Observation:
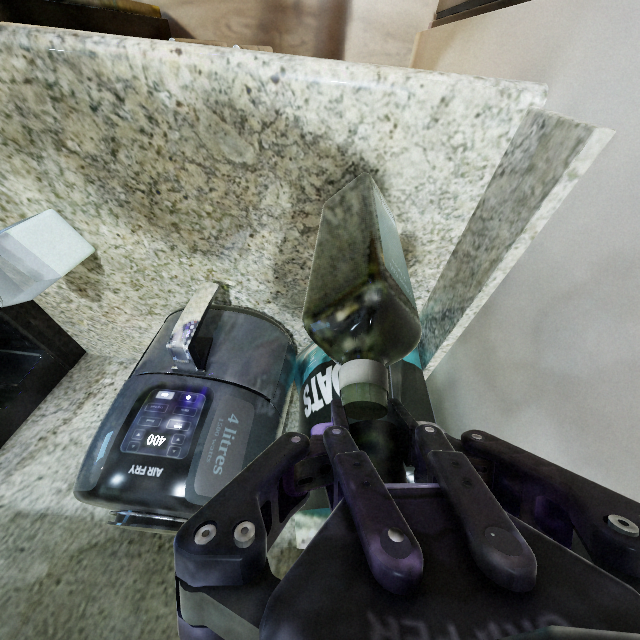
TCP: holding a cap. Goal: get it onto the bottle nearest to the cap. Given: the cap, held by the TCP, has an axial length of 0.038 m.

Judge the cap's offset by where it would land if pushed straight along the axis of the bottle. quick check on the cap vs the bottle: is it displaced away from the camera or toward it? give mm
away from the camera, 3.8 mm

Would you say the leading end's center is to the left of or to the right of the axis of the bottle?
right

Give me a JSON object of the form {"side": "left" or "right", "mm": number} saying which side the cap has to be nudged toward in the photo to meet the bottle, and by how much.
{"side": "left", "mm": 2.6}

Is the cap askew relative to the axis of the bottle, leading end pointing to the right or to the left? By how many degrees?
6 deg left

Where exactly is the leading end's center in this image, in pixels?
(369, 430)

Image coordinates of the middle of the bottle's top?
(364, 411)

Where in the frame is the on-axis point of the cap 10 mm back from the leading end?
(372, 449)

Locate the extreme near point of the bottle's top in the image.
(363, 400)

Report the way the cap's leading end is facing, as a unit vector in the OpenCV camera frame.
[-0.01, -0.72, 0.69]

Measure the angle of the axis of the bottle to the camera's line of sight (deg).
66

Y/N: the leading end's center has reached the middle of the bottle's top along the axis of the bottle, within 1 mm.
no

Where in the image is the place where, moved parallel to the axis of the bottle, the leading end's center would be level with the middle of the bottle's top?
(368, 414)

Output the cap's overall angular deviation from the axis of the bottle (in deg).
6

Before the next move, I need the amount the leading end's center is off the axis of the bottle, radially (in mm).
4.6
